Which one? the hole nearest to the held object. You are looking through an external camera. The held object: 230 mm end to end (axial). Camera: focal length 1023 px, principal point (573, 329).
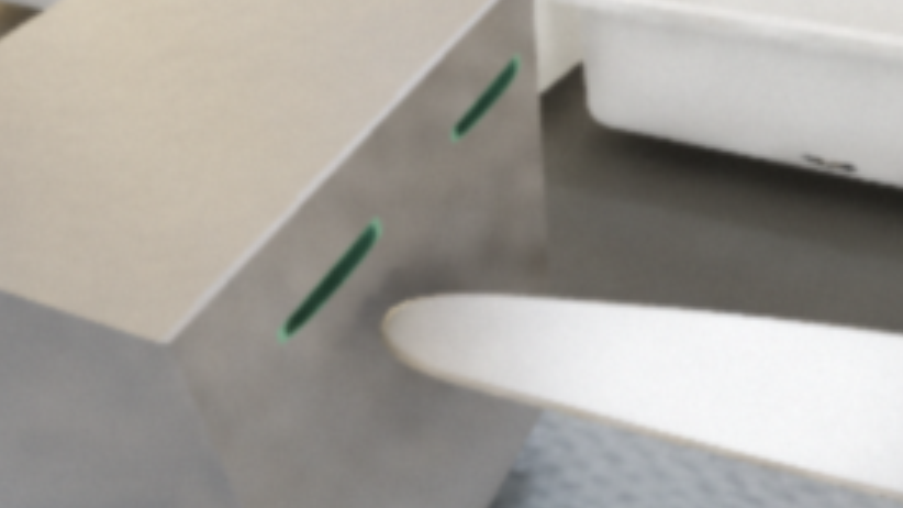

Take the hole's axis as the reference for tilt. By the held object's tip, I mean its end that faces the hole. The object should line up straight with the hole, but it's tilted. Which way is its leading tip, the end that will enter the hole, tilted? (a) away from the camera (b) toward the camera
b
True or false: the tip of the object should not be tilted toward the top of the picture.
False
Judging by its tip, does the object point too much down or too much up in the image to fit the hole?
down
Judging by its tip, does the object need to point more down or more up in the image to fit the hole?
up
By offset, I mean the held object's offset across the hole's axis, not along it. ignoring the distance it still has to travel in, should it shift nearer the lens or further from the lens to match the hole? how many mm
nearer the lens, 5.0 mm
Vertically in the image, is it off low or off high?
Low
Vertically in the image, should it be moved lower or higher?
Higher
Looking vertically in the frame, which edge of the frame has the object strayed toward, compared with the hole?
The bottom edge
